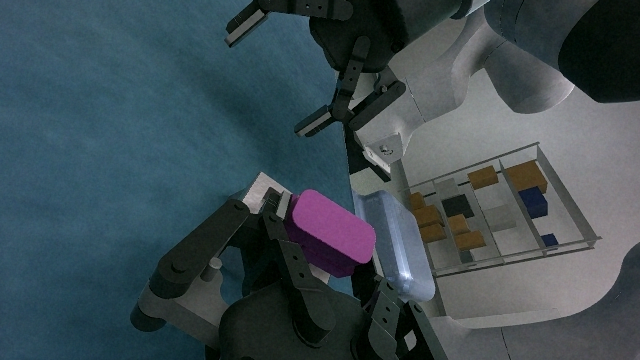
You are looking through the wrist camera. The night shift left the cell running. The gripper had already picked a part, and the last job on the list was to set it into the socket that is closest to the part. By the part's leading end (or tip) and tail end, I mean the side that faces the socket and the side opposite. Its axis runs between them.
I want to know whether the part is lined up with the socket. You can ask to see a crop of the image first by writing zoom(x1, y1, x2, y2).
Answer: zoom(200, 130, 430, 360)
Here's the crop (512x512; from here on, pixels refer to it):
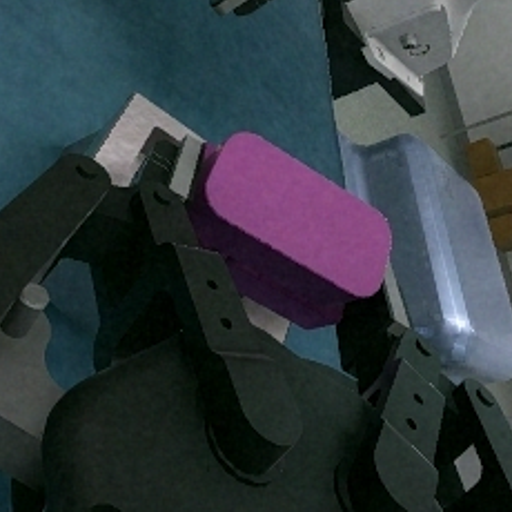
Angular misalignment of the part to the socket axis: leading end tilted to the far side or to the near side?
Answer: far side
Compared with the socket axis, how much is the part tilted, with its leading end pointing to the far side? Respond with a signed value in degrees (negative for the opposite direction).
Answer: 7
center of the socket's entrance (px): (211, 210)
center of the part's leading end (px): (246, 244)
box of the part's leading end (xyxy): [143, 159, 335, 332]
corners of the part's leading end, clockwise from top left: (185, 159), (335, 248), (309, 332), (143, 239)
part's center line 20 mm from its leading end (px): (274, 229)
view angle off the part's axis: 28 degrees
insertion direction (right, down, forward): [-0.55, 0.42, 0.72]
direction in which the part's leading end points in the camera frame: [-0.45, 0.41, 0.80]
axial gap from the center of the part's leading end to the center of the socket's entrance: 0.010 m
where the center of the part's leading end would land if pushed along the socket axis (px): (230, 252)
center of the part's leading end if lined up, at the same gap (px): (225, 201)
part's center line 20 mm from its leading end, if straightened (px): (281, 228)
